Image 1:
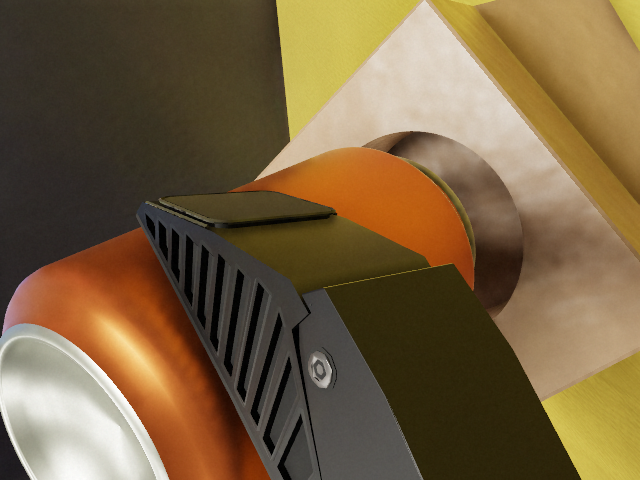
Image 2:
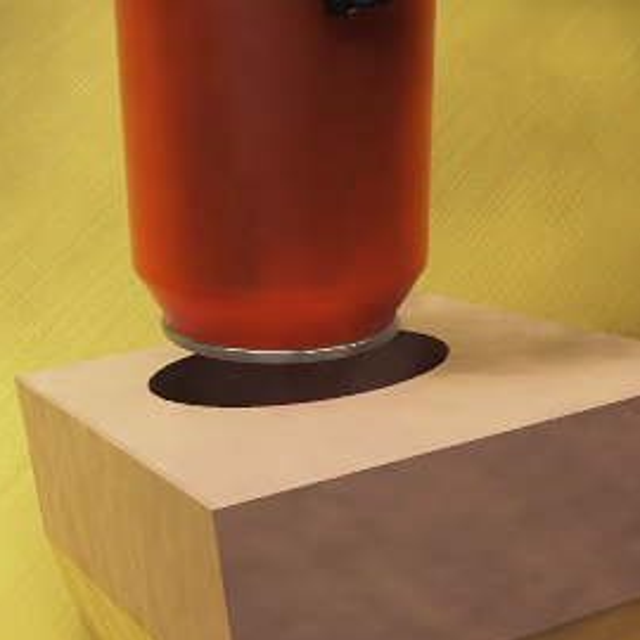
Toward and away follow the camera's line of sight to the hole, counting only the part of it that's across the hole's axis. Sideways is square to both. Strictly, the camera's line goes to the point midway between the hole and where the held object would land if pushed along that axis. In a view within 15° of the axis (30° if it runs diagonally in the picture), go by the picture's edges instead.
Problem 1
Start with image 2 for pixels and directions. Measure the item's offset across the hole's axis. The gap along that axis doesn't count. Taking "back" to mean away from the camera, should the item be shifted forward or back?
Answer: back
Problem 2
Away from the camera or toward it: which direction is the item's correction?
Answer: Away from the camera.
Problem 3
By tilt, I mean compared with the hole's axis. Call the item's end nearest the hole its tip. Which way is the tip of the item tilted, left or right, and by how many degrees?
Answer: Left, 6 degrees
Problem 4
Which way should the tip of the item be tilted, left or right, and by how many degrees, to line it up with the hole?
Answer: Right, 6 degrees
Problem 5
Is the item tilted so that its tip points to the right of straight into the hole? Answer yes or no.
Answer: no
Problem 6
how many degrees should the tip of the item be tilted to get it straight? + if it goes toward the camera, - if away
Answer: +6°
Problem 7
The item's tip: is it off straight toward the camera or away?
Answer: Away, by 6°.
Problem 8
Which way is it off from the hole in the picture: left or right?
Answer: Left
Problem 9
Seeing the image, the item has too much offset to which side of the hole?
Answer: The left
